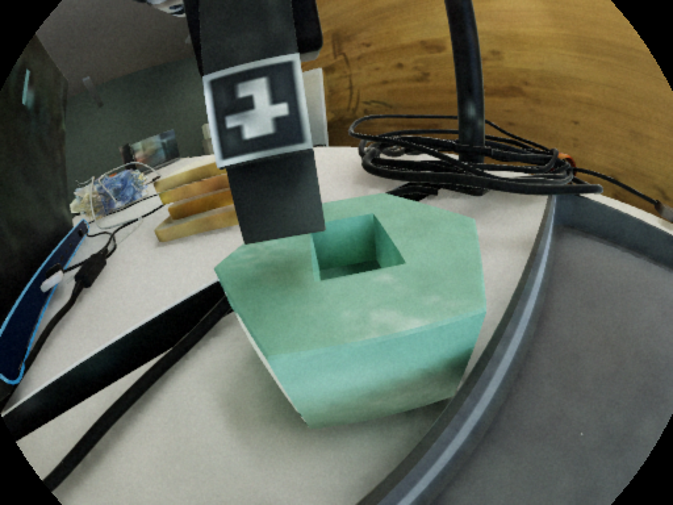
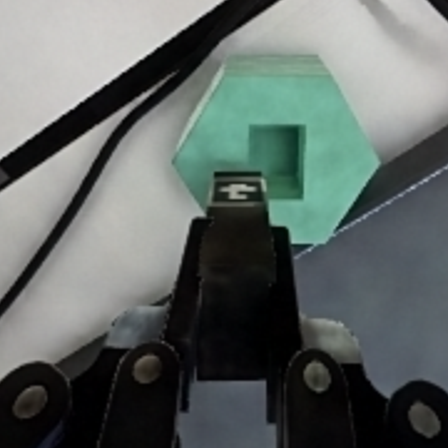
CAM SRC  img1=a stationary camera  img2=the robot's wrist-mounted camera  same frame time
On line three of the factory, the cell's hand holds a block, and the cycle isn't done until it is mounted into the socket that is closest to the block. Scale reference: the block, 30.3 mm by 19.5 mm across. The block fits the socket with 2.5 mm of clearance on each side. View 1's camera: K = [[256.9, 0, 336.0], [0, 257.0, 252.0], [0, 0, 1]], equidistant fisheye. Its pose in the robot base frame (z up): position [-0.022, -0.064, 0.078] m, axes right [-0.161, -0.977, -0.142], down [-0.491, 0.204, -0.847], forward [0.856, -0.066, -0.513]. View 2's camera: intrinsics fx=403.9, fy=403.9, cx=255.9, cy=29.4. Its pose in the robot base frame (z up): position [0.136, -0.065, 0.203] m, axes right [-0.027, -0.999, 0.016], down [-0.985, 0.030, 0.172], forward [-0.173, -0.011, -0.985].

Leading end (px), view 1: [287, 225]
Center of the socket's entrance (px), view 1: [349, 240]
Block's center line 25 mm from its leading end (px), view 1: [270, 130]
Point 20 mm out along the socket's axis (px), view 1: [341, 178]
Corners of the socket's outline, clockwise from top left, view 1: [309, 224], [373, 213], [407, 263], [313, 282]
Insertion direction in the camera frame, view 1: [0.14, 0.85, 0.51]
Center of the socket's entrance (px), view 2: [276, 163]
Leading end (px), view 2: [237, 194]
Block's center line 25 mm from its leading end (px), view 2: [237, 228]
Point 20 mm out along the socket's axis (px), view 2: [279, 189]
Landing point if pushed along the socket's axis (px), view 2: [238, 178]
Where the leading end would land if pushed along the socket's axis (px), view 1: [297, 263]

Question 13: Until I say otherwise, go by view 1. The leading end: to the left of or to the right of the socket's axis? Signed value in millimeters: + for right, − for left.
-16.6

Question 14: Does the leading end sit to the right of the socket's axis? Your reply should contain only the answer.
No

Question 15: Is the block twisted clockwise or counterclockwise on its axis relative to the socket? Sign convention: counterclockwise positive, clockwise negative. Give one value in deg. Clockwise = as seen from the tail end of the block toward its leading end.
-1

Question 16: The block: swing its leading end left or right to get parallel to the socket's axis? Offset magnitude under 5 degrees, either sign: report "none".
none

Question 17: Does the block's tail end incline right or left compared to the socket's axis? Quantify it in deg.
1 degree right

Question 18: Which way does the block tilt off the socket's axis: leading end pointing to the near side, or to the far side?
Near side

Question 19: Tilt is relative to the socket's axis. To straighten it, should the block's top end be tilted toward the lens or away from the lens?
Toward the lens, 6 degrees.

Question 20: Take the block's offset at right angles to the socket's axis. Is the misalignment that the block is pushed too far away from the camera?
No

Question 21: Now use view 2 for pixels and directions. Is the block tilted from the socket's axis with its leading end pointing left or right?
Left

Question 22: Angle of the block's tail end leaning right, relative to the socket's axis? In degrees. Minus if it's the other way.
2
